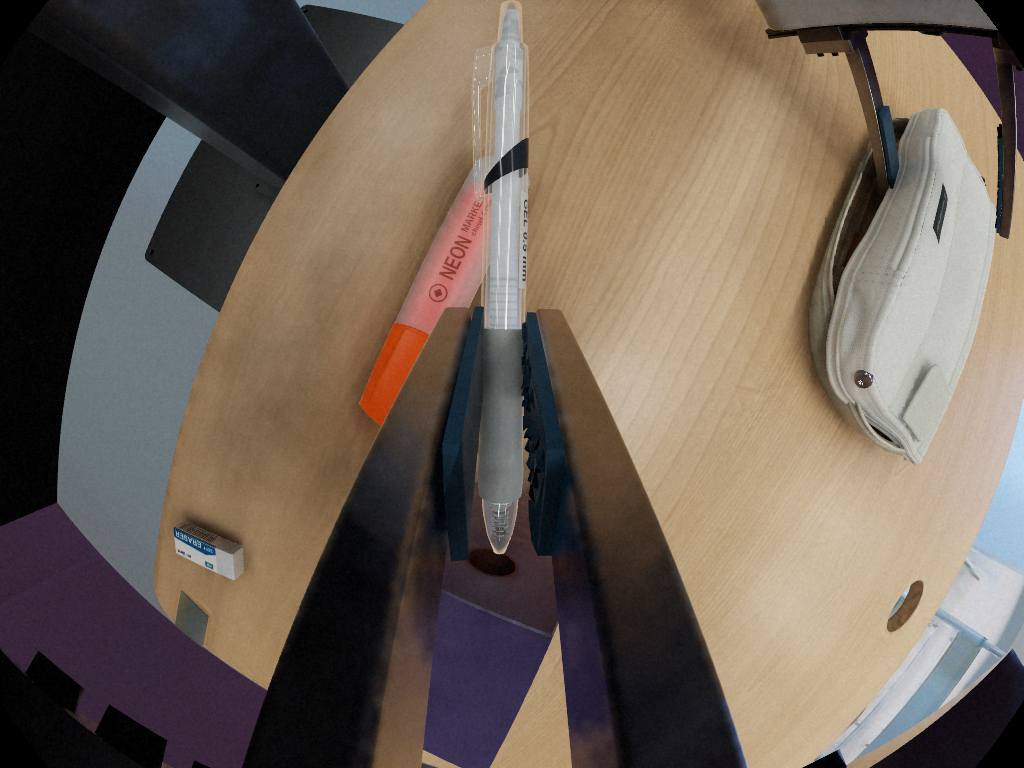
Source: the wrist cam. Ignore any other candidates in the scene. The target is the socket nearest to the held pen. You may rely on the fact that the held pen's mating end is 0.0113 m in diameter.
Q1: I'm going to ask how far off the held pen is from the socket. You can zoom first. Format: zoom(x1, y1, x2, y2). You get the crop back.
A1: zoom(390, 370, 620, 600)
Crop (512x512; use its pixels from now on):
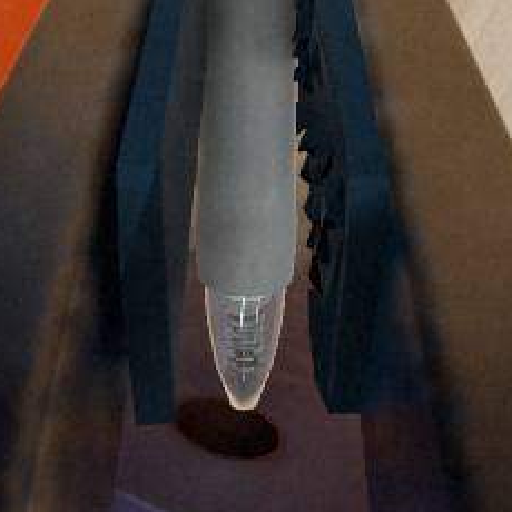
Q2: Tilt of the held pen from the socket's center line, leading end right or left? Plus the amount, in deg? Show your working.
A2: Leading end at [243, 402]
30 mm back along its center line: [245, 174]
If it were straight, that would be at [312, 174]
The difference has a component of 62.7 px left
At about 9.02 px/mm, that's 62.7 / 9.02 = 7.0 mm
Its tail end leans asin(7.0 / 30) = 13° that way, so its leading end points right
Answer: 13 degrees right
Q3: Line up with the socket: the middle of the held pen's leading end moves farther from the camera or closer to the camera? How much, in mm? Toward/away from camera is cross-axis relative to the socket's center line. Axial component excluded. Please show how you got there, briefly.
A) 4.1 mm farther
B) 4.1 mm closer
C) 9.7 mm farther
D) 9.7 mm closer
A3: Leading end at [243, 402], socket at [226, 427]
Gap along the axis ≈ 1.8 mm
Pushed straight in, it lands at [240, 414]
Its miss has a component of 15.9 px farther from the camera
Scale that way ≈ 3.91 px/mm
Offset = 15.9 / 3.91 = 4.1 mm
Answer: B
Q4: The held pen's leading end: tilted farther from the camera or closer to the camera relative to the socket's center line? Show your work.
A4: If it were straight, the held pen would be seen about 62° from end-on
It's seen about 55° from end-on
Its tail end leans 62 - 55 = 7° closer to the camera, so its leading end points farther from the camera
Answer: farther
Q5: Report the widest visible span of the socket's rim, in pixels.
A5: 110
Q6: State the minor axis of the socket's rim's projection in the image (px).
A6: 52
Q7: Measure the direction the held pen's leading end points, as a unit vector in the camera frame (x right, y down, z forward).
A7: [-0.02, 0.98, 0.20]
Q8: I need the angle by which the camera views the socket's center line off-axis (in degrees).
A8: 61
